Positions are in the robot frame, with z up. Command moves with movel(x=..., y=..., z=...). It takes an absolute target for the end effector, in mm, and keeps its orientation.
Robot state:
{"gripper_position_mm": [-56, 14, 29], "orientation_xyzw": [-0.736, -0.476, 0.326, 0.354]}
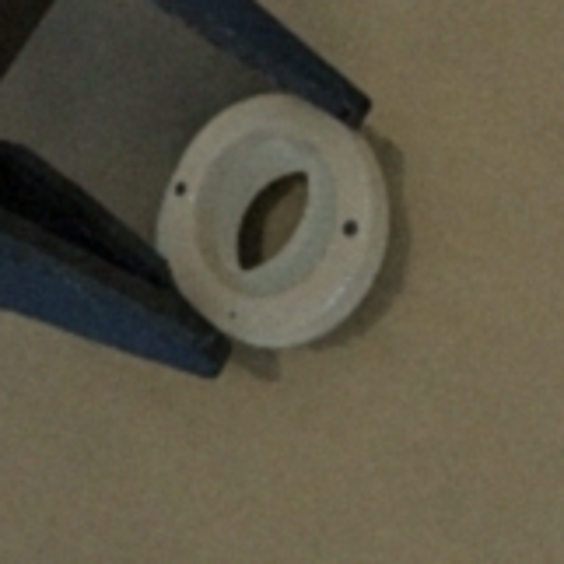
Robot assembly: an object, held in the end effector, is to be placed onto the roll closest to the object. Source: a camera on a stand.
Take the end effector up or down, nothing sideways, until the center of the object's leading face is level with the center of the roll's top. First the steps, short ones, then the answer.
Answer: Now at [-56, 14, 29]
Move by [0, 0, -5]
x: -56 + 0 = -56
y: 14 + 0 = 14
z: 29 - 5 = 24
Answer: movel(x=-56, y=14, z=24)
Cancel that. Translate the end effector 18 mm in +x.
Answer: movel(x=-38, y=14, z=29)
